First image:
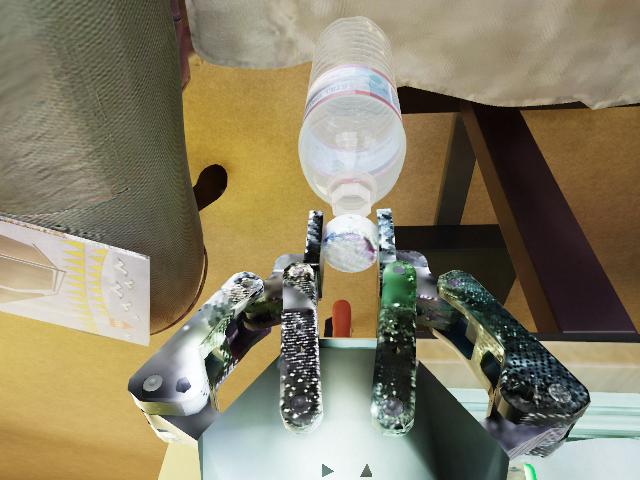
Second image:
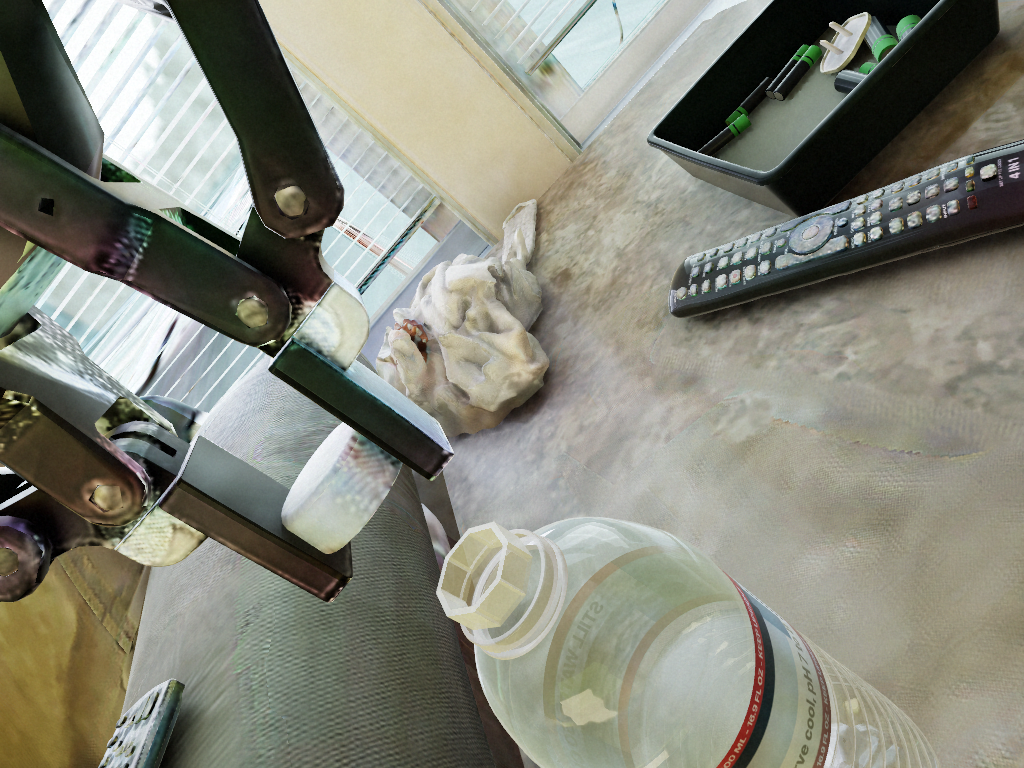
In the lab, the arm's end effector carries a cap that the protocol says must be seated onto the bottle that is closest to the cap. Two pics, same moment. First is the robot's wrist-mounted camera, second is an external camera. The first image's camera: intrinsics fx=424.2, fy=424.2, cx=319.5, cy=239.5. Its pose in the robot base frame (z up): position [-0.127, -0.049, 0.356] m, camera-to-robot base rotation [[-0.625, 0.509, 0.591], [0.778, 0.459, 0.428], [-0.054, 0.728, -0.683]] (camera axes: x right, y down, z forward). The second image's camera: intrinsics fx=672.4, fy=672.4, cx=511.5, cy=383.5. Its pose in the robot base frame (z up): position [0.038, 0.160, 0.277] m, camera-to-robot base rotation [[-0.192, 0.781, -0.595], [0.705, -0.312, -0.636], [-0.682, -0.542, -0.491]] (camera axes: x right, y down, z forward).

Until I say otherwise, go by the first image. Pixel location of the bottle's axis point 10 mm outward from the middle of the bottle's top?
(351, 221)

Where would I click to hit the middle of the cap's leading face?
(350, 237)

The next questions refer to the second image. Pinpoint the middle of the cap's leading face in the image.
(364, 494)

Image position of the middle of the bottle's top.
(471, 567)

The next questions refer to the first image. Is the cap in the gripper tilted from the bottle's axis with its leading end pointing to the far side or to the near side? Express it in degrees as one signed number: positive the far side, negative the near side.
+10

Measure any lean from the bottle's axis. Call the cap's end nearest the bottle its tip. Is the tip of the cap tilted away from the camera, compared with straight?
Yes

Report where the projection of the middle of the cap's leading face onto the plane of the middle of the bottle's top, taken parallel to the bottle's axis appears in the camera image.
(351, 199)

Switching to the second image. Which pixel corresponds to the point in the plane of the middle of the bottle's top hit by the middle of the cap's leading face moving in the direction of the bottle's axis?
(463, 551)

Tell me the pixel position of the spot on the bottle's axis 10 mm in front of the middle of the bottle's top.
(436, 547)

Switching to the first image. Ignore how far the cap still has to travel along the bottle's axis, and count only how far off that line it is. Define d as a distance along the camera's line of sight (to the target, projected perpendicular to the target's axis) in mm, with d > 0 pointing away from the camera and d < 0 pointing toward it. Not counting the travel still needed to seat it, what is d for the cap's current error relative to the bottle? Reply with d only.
-6.0

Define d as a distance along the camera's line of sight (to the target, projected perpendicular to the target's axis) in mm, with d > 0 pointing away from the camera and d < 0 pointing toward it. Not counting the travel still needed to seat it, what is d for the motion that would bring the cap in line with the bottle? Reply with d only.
6.0

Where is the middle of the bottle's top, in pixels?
(351, 207)

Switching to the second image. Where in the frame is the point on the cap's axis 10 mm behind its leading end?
(323, 466)

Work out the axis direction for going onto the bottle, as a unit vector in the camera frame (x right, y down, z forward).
[0.68, 0.54, 0.49]

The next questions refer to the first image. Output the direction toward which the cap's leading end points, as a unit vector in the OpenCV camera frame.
[0.07, -0.60, 0.79]

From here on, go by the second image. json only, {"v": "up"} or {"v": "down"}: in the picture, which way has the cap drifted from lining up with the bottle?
{"v": "up"}

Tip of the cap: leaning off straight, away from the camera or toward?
Toward

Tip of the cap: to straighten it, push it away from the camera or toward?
Away
